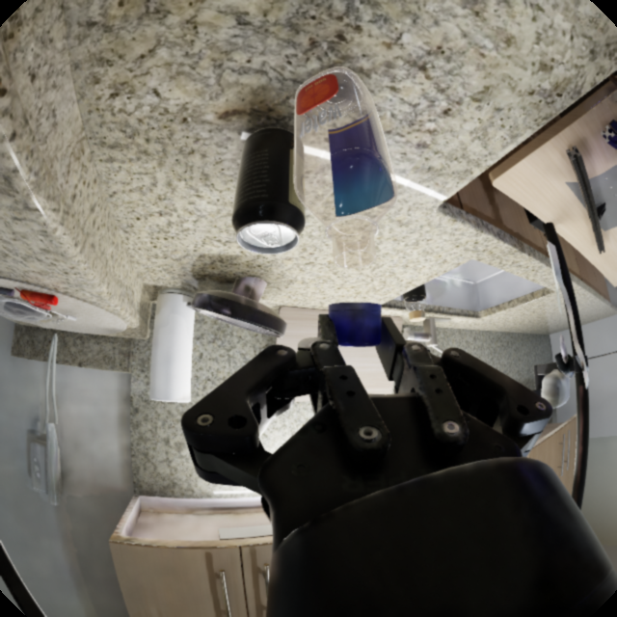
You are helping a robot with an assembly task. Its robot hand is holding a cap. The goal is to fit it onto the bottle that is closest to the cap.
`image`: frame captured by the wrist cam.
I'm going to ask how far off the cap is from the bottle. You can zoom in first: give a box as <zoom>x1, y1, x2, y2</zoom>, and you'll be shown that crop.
<zoom>250, 220, 420, 390</zoom>
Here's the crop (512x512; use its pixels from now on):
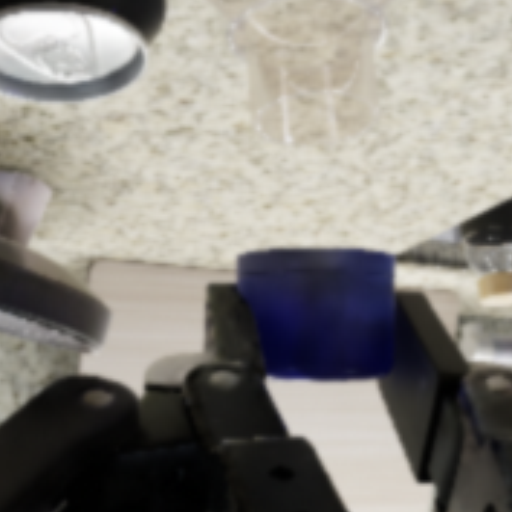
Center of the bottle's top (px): [316, 119]
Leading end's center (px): [315, 256]
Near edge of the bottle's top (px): [313, 88]
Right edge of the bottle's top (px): [381, 114]
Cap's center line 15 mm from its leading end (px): [315, 334]
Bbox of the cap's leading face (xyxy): [236, 246, 394, 264]
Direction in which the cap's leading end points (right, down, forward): [0.01, -1.00, 0.10]
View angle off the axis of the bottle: 64 deg
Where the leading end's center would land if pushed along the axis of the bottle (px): [306, 137]
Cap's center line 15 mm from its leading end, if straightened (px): [320, 333]
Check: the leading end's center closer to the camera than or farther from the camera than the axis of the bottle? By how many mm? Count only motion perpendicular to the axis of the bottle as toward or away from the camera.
8.1 mm farther
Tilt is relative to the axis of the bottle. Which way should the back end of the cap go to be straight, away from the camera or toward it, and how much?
Toward the camera, 10 degrees.
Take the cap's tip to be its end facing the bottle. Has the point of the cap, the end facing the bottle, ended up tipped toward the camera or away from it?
Toward the camera
